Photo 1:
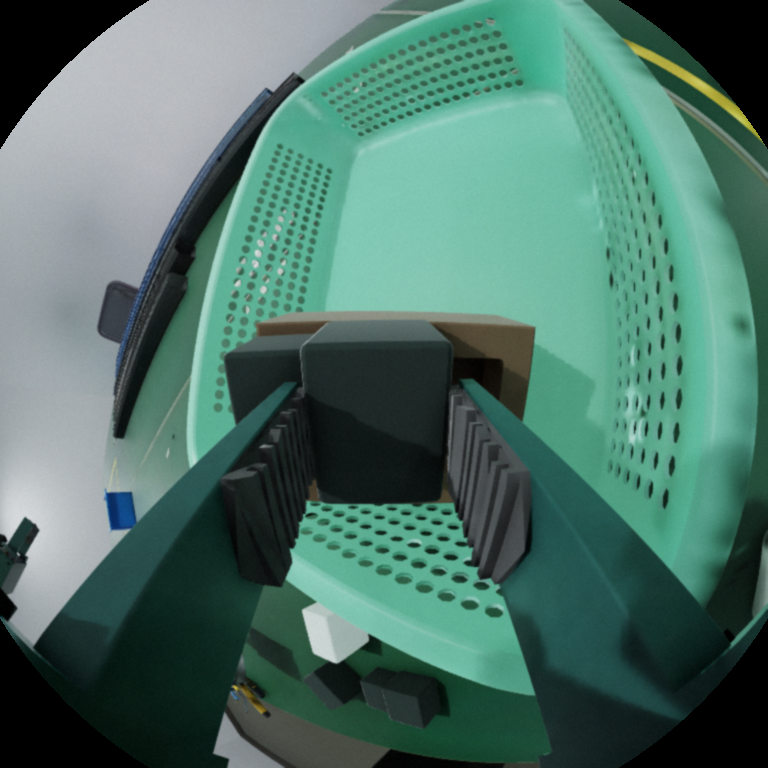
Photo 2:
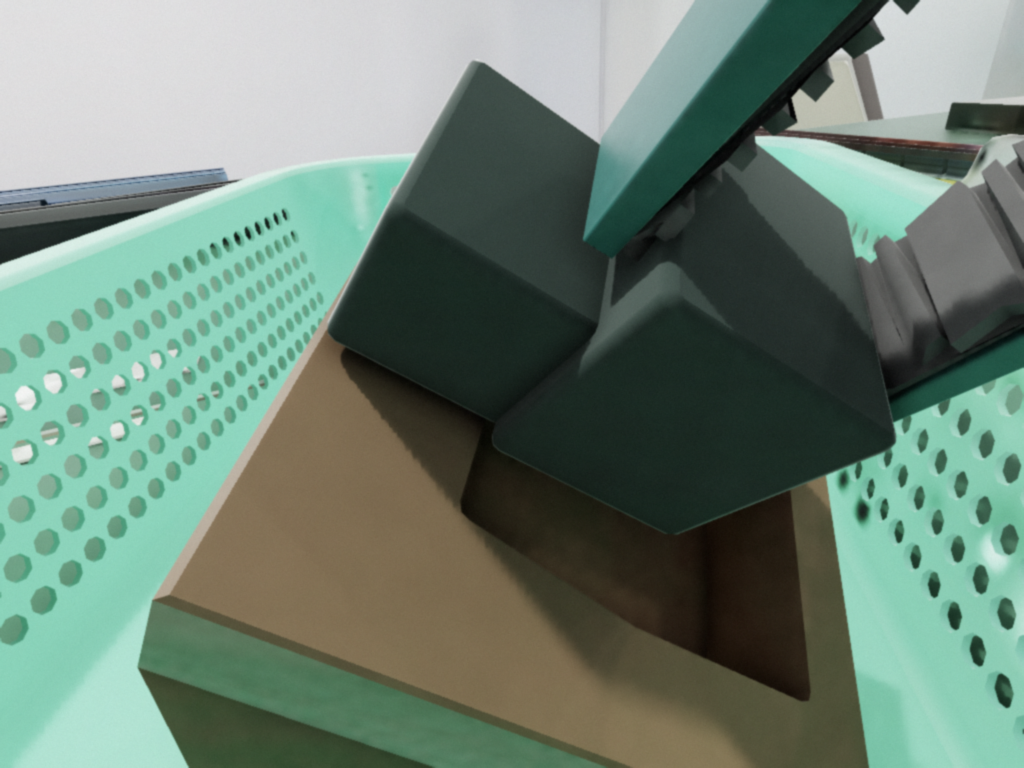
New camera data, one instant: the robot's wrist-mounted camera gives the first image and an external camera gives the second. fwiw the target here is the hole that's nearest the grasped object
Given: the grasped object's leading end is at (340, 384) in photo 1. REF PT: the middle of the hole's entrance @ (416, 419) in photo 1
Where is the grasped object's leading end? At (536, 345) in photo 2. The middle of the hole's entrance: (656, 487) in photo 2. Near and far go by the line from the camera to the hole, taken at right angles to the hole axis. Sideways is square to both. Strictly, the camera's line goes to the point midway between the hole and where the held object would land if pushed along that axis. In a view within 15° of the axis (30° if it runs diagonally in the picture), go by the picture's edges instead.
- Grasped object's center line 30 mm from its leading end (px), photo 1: (328, 421)
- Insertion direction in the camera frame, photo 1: [0.01, -0.31, 0.95]
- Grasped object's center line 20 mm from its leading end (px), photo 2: (610, 274)
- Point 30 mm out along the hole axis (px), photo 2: (807, 402)
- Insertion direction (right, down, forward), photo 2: [-0.48, 0.49, 0.73]
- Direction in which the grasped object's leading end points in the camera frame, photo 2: [-0.50, 0.46, 0.74]
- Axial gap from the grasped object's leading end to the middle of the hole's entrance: 1.3 mm
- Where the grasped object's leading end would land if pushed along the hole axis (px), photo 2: (532, 349)
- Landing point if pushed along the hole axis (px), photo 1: (341, 383)
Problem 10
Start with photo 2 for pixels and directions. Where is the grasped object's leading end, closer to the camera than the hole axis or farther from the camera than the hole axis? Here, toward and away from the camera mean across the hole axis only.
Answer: Closer
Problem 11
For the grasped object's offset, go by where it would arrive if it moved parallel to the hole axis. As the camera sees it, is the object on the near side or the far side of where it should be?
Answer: the near side
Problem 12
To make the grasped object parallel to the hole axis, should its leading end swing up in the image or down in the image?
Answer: Down
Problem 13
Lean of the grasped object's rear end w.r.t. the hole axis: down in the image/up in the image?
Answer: Down
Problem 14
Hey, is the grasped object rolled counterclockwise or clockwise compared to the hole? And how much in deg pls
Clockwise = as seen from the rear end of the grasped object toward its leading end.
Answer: Counterclockwise, 1°
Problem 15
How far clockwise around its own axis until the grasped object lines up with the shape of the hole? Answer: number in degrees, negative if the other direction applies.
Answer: 1
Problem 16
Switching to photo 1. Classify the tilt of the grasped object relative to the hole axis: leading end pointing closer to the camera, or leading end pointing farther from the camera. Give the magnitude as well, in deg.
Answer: Closer, 2°
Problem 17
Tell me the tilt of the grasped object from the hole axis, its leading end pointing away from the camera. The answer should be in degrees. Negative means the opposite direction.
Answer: -2
